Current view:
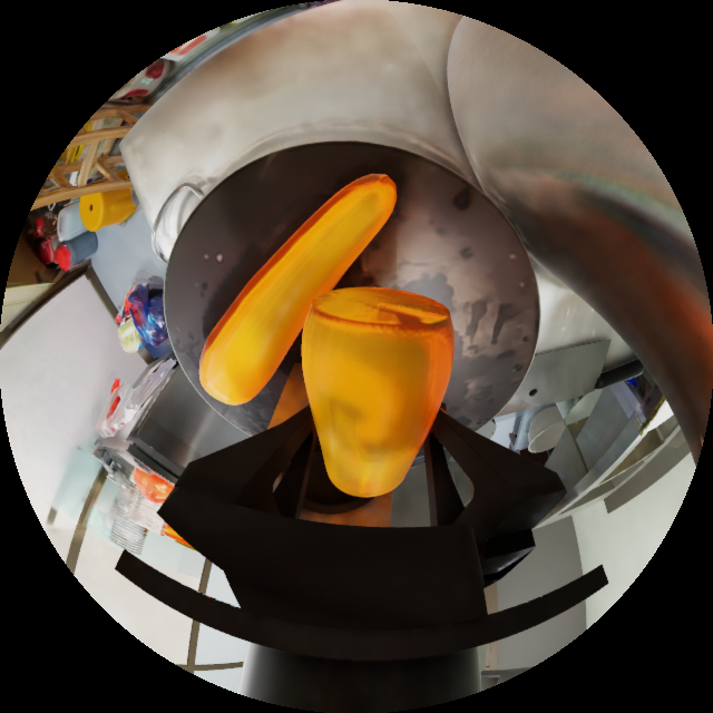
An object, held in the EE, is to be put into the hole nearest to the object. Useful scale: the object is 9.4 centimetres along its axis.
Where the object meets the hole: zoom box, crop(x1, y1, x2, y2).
crop(220, 220, 570, 570)
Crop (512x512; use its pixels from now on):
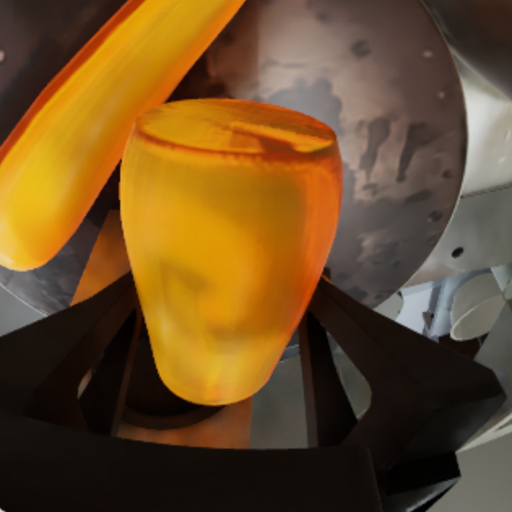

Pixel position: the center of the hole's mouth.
(167, 363)

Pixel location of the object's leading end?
(215, 360)

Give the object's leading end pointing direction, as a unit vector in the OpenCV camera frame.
[-0.04, 0.87, 0.49]

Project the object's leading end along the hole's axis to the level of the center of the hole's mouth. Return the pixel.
(215, 365)

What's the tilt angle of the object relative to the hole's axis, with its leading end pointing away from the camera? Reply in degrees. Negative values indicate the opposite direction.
-11

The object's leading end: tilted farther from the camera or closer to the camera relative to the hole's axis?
Closer

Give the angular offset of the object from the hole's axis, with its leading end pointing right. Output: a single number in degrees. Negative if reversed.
-2

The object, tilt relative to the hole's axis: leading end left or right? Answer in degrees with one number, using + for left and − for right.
2
